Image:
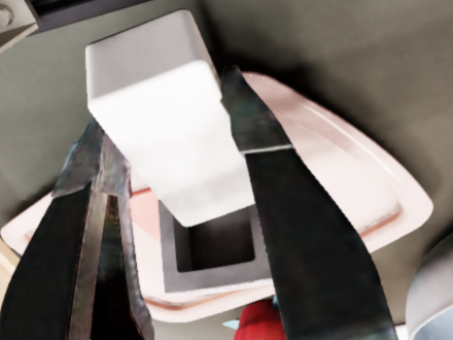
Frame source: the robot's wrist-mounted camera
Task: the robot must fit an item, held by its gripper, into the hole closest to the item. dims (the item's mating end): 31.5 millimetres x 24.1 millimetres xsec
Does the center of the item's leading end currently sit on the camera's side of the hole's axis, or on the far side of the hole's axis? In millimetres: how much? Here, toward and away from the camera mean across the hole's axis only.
0.8 mm to the camera's side
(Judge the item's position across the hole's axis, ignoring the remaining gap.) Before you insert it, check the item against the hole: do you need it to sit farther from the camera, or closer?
Farther
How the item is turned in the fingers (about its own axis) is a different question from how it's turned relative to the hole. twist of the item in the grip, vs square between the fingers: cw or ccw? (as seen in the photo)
ccw
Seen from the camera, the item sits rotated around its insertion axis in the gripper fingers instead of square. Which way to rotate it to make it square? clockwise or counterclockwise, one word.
clockwise
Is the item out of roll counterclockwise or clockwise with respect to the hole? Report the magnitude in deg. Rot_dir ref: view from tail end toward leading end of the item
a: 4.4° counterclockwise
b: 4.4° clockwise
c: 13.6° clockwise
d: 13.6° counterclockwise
d
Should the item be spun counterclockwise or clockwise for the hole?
Clockwise
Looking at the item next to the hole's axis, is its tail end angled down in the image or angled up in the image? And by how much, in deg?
18.2° up
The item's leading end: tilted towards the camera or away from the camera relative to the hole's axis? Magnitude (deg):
6.2° away
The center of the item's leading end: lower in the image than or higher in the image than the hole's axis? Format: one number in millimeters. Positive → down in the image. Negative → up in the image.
-17.9
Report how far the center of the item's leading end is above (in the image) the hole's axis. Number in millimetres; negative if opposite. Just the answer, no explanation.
17.9
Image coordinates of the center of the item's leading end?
[218, 187]
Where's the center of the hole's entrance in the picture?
[211, 235]
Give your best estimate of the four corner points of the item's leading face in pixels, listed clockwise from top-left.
[172, 175], [249, 147], [269, 199], [185, 229]
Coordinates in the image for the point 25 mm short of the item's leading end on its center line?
[196, 151]
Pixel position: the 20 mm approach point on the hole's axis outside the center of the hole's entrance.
[181, 228]
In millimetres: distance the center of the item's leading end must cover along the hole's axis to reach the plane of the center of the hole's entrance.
7.3 mm
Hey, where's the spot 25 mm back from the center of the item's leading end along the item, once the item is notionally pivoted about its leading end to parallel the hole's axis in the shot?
[180, 171]
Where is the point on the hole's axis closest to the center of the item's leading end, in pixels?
[201, 233]
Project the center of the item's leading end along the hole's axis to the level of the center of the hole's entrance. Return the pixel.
[228, 191]
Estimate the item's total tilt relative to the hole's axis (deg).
19.2
